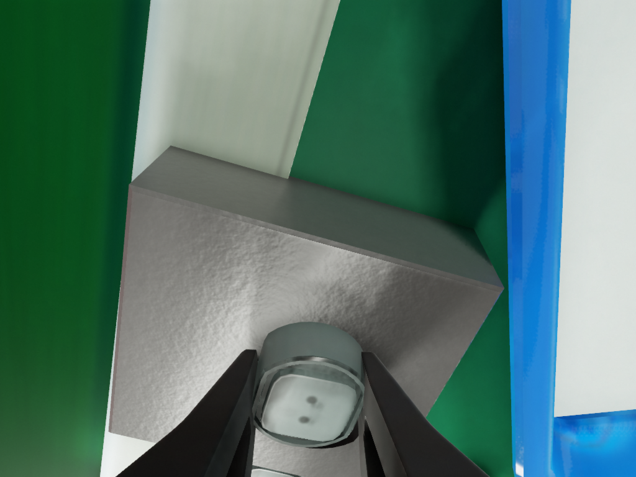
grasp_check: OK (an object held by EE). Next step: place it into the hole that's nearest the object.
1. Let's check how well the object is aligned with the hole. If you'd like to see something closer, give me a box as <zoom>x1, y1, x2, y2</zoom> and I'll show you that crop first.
<zoom>140, 167, 450, 477</zoom>
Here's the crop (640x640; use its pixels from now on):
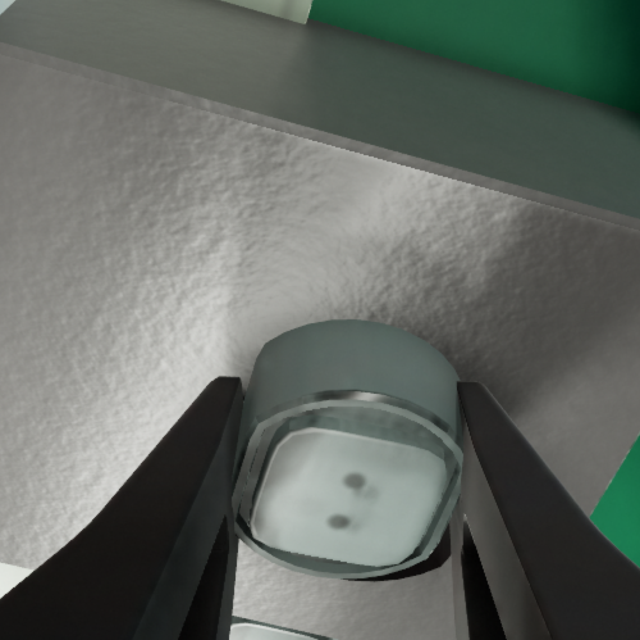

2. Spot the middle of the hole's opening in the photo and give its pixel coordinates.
(358,497)

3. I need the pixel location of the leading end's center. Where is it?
(347,407)

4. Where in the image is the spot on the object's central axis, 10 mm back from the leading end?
(346,473)

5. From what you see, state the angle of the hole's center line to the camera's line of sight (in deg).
49.8

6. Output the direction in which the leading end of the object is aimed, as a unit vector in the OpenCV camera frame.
[-0.01, -0.48, 0.88]

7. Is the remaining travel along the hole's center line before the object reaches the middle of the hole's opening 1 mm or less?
Yes

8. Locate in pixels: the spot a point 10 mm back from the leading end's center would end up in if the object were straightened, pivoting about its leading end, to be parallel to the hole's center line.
(340,474)

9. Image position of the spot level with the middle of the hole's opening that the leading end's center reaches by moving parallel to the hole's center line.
(347,402)

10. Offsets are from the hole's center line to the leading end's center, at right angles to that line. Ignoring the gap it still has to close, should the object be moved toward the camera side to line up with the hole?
No

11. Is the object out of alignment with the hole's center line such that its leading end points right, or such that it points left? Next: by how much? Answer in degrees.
3.7° left

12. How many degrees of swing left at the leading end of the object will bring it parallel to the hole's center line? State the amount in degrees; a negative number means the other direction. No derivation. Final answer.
-3.7
